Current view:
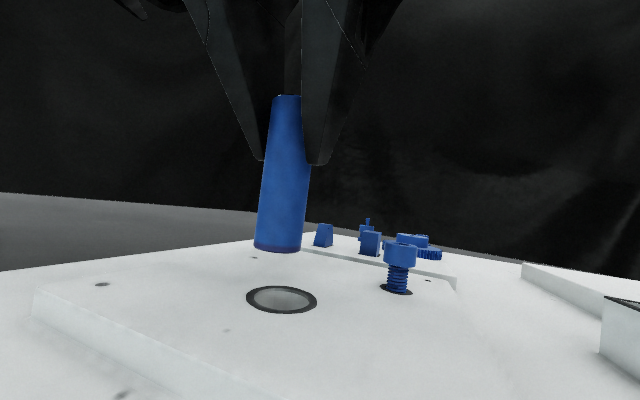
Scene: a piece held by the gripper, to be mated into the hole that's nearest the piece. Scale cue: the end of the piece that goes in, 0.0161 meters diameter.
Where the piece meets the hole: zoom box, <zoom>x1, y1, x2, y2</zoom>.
<zoom>50, 40, 410, 400</zoom>
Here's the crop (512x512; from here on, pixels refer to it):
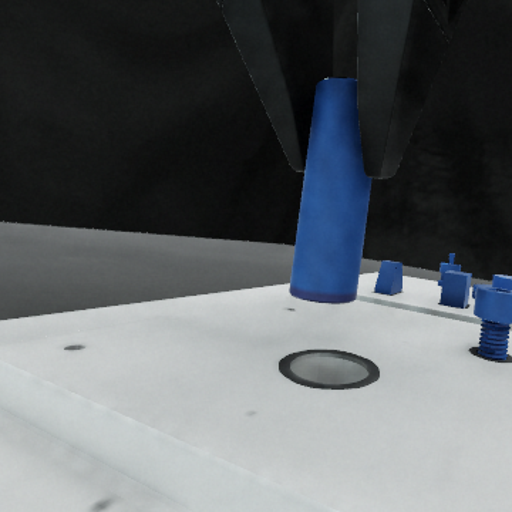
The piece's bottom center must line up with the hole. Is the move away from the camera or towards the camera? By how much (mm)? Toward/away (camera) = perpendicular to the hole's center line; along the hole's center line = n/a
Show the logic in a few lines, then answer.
Bottom at (322, 296), hole at (330, 366)
Gap along the axis ≈ 13.4 mm
Pushed straight in, it lands at (315, 352)
Its miss has a component of 13.0 px away from the camera
Scale that way ≈ 1.6 px/mm
Offset = 13.0 / 1.6 = 8.1 mm
So: Towards, 8.1 mm
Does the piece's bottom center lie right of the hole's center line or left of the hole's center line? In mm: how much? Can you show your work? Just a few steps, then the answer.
Bottom at (322, 296), hole at (330, 366)
Gap along the axis ≈ 13.4 mm
Pushed straight in, it lands at (315, 352)
Its miss has a component of 16.6 px left
Scale that way ≈ 4.43 px/mm
Offset = 16.6 / 4.43 = 3.7 mm
So: Left, 3.7 mm
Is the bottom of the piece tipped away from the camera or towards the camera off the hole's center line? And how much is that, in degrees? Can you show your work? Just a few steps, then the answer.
If it were straight, the piece would be seen about 80° from end-on
It's seen about 79° from end-on
Its rear end leans 80 - 79 = 1° towards the camera, so its bottom points away from the camera
So: Away, 1°
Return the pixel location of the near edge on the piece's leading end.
(321, 303)
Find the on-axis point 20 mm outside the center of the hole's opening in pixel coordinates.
(342, 275)
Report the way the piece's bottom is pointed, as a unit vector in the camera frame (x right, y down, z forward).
[-0.13, 0.99, -0.02]
